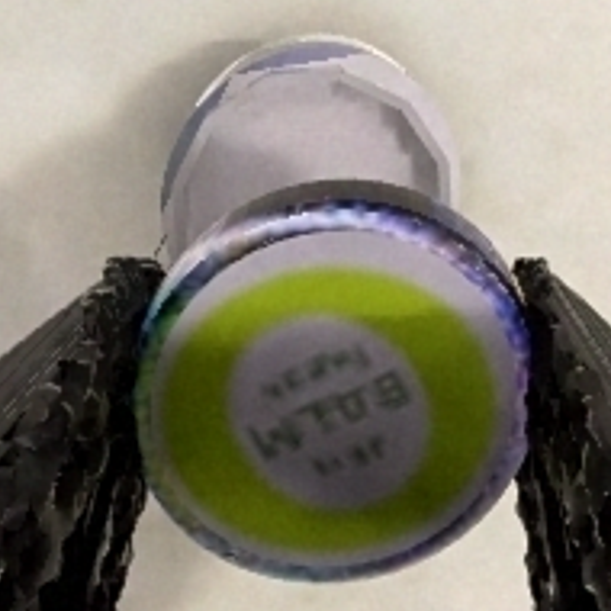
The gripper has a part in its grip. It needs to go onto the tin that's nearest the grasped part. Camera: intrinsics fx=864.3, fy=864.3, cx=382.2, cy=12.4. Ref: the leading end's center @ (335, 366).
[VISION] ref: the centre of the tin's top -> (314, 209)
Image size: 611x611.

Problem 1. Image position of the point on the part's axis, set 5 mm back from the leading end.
(333, 395)
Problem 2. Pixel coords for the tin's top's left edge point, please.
(170, 232)
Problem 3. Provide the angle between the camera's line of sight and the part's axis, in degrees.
32
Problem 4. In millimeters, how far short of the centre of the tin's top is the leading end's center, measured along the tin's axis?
18.6 mm
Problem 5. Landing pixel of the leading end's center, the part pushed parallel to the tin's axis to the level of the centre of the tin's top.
(325, 295)
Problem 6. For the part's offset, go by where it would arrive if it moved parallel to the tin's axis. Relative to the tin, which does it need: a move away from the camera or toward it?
toward
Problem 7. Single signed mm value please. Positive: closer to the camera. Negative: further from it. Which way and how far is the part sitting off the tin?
-11.1
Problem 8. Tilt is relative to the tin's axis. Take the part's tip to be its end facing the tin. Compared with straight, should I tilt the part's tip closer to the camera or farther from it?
Farther from the camera.
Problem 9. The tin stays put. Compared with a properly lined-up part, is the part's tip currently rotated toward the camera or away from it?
The tip is rotated 5° toward the camera.
